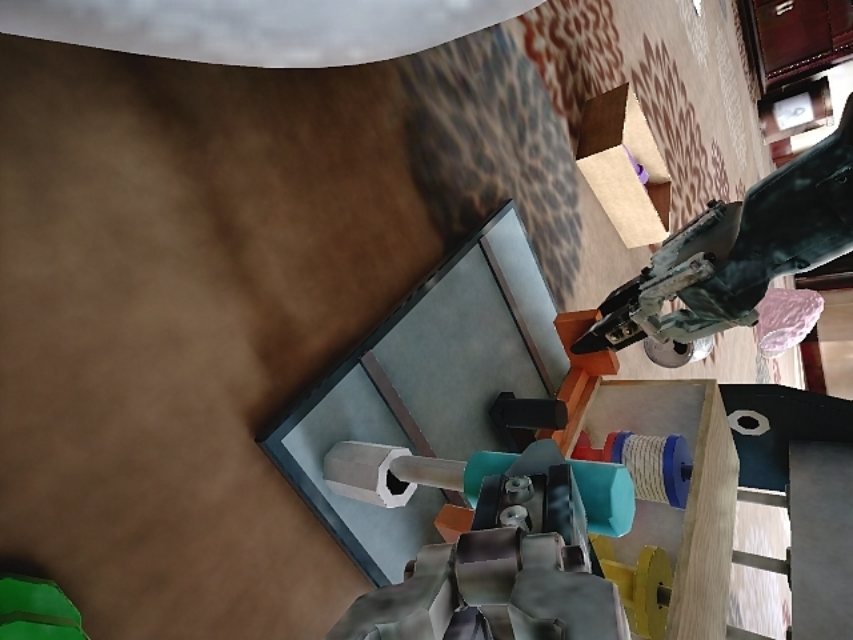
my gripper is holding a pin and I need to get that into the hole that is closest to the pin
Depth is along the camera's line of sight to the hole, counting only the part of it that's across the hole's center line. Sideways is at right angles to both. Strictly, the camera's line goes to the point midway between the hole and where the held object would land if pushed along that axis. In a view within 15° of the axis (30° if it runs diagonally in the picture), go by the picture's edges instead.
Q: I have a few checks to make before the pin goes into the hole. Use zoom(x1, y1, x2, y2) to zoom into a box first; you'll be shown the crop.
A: zoom(350, 420, 490, 560)
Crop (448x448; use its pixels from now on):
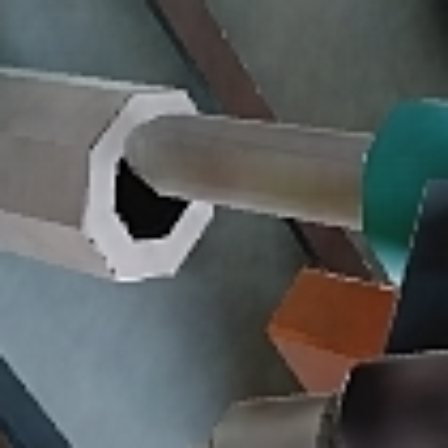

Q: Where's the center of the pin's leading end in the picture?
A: [138, 147]

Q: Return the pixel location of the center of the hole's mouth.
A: [154, 183]

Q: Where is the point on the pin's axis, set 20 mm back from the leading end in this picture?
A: [261, 166]

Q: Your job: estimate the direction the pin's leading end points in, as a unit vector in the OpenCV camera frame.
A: [-0.73, 0.12, 0.67]

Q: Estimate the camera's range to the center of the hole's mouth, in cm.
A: 18.6 cm

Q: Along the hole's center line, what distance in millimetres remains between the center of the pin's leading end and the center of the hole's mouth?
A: 2.7 mm

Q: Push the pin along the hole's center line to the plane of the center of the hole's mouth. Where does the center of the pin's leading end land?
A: [123, 145]

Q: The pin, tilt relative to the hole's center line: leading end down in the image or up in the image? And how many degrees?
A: 1.1° down

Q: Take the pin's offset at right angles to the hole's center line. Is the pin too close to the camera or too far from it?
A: Too close

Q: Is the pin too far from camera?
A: No
